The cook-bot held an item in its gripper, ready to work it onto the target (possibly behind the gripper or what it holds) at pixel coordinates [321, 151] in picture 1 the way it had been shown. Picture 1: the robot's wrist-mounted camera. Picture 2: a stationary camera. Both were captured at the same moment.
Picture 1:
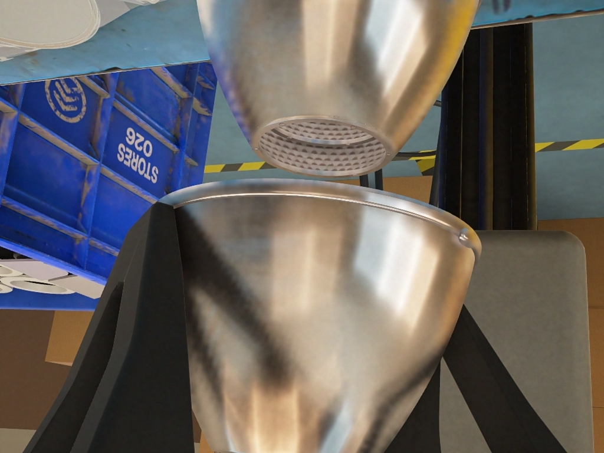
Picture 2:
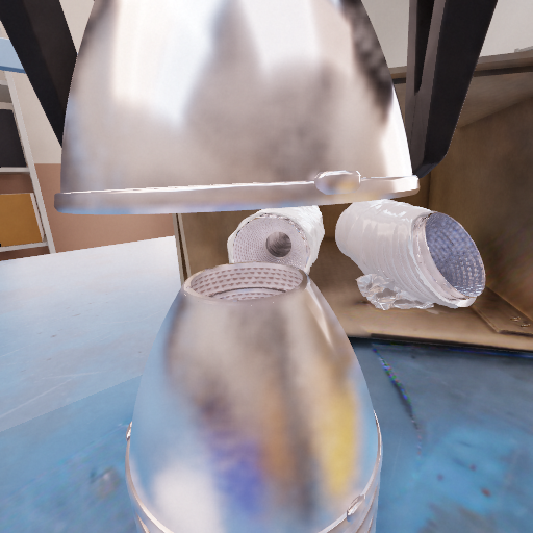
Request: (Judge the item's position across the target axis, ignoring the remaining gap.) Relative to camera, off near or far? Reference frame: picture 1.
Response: Far
